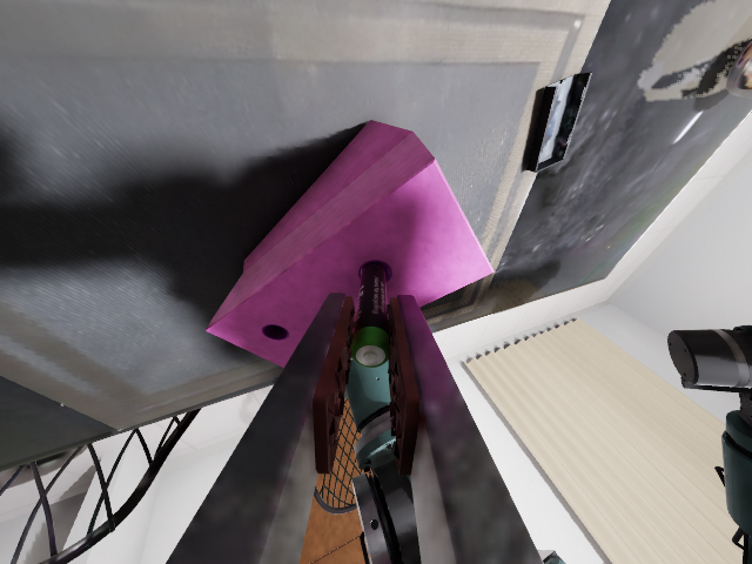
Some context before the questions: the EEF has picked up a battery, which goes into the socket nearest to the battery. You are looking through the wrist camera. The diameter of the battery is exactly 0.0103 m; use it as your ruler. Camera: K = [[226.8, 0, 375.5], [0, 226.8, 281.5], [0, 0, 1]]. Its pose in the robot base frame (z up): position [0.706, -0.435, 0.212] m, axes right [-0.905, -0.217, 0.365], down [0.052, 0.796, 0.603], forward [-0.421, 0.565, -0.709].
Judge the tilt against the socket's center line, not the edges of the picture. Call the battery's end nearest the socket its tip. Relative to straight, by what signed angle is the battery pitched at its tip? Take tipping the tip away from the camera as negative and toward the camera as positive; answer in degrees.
-11°

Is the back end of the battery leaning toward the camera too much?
Yes

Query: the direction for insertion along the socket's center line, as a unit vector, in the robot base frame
[-0.34, -0.10, -0.94]

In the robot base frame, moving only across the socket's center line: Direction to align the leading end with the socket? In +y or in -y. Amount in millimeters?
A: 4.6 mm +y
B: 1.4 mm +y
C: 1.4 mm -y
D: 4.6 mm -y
B

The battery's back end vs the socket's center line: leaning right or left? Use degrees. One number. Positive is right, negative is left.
-1

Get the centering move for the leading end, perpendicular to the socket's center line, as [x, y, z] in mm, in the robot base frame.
[-1.2, 1.4, 0.3]
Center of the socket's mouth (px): (375, 273)
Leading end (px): (373, 275)
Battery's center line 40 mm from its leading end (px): (370, 346)
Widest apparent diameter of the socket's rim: 30 px
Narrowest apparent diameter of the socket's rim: 23 px
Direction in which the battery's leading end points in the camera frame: [0.01, -0.51, 0.86]
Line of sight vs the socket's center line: 39 degrees
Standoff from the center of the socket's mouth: 2.9 mm
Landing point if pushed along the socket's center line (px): (373, 270)
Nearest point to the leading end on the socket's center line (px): (375, 277)
